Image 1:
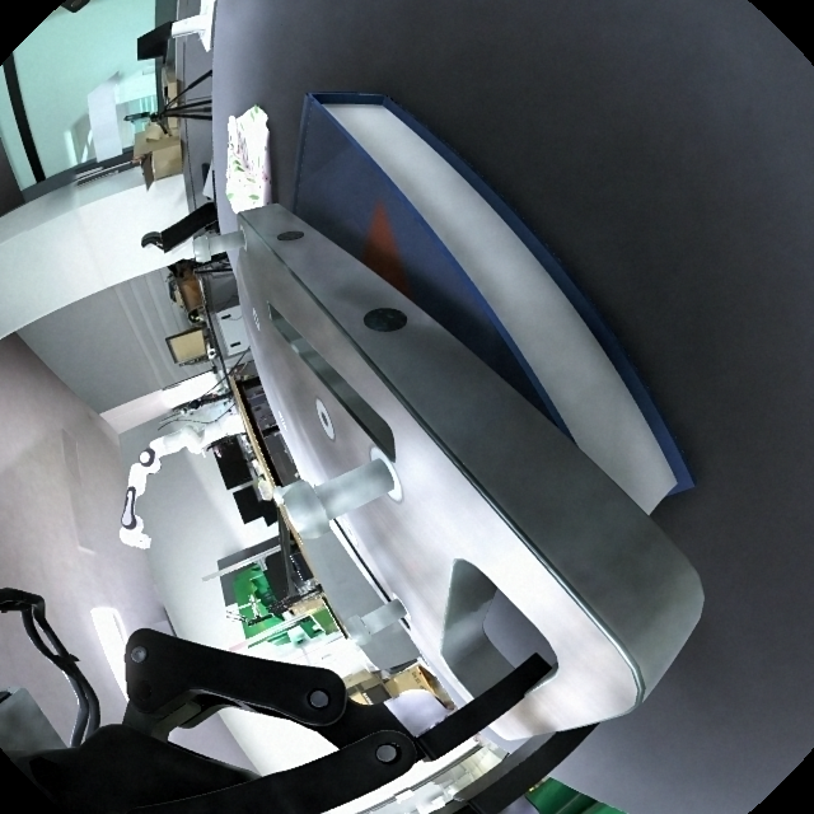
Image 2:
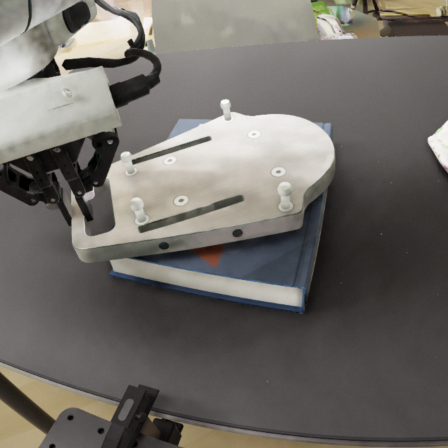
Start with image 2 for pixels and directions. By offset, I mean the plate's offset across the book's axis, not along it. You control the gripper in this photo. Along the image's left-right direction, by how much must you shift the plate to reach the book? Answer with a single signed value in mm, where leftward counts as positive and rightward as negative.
-14 mm

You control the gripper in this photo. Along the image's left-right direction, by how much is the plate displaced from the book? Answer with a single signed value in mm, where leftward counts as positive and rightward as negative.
+14 mm

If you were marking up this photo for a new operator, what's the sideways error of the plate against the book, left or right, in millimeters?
Left, 14 mm

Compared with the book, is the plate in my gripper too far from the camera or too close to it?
It's too close to the camera.
